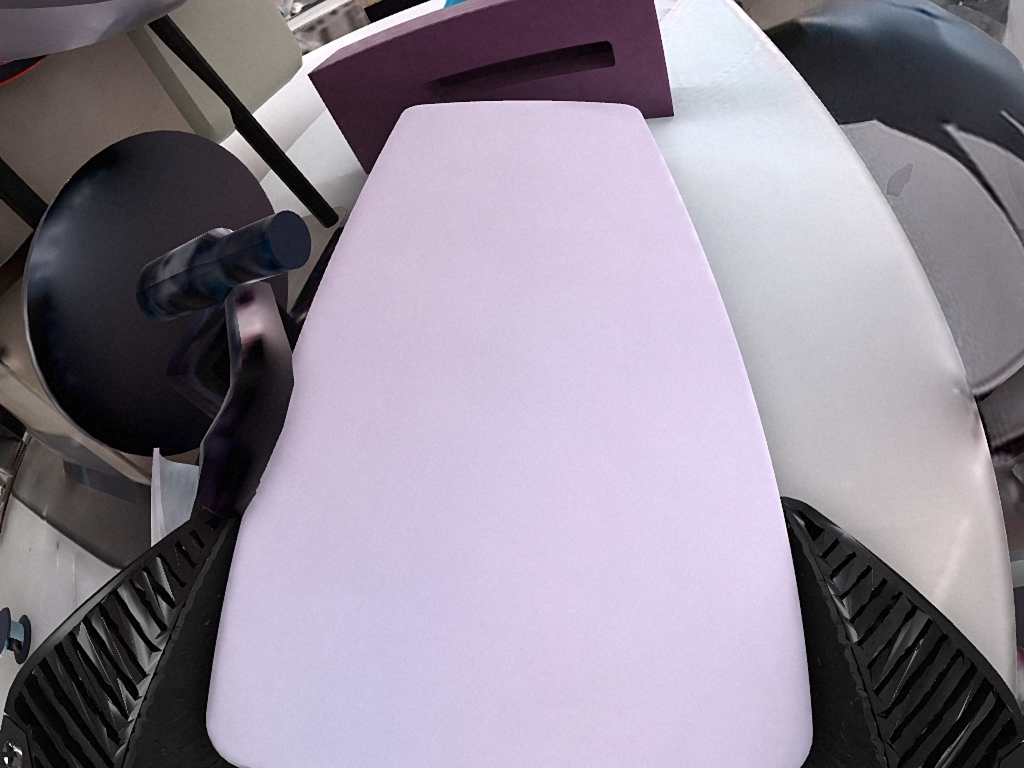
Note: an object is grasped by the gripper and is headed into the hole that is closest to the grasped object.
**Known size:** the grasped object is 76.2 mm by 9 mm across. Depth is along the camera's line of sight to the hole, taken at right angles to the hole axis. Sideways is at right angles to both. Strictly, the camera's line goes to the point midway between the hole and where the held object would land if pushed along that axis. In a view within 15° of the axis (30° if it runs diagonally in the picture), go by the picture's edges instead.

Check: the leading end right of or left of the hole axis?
Right
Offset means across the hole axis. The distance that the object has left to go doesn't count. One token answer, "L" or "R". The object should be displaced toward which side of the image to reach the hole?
L
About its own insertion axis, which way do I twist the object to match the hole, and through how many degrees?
Counterclockwise, through 16 degrees.
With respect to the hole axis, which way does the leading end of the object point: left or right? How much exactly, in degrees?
7° left
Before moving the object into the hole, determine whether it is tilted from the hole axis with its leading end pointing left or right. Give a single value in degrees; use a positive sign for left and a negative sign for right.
7
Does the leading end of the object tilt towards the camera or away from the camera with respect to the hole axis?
Away
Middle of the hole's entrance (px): [512, 71]
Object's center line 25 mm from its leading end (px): [520, 143]
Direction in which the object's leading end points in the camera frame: [0.02, -0.81, 0.59]
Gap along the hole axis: 35.3 mm
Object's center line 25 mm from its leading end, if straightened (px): [507, 147]
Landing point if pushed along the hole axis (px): [535, 73]
